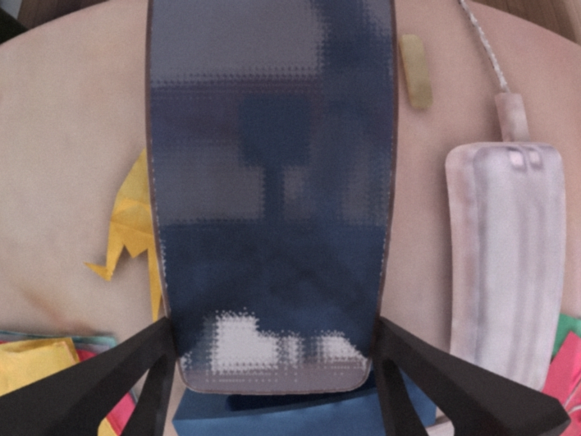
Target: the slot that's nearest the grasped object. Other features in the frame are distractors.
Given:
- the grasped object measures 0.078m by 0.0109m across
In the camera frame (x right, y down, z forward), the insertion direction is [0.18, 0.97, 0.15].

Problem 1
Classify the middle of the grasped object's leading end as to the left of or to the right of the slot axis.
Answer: left
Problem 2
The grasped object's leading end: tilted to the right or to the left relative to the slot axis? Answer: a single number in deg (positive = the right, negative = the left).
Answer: -9
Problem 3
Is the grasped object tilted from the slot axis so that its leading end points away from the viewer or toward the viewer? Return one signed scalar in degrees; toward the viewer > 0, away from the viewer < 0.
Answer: -10
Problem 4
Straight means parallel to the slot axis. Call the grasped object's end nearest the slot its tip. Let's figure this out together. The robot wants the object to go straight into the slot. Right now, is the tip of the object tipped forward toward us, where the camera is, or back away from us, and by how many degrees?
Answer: Back away from us, 10 degrees.
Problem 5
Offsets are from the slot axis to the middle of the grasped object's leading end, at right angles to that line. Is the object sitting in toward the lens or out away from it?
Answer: in
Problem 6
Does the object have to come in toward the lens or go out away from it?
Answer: out
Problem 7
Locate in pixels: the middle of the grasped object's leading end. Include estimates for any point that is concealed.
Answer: x=274, y=388
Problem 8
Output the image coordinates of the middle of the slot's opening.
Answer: x=313, y=391
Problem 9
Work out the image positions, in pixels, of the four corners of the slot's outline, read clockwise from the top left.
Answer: x=227, y=394, x=395, y=364, x=405, y=379, x=223, y=412
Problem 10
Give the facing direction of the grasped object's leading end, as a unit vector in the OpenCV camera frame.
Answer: [0.00, 0.95, 0.31]
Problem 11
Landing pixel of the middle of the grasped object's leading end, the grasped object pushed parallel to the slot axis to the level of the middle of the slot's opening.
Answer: x=277, y=401
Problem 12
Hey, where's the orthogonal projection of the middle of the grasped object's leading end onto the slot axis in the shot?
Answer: x=311, y=377
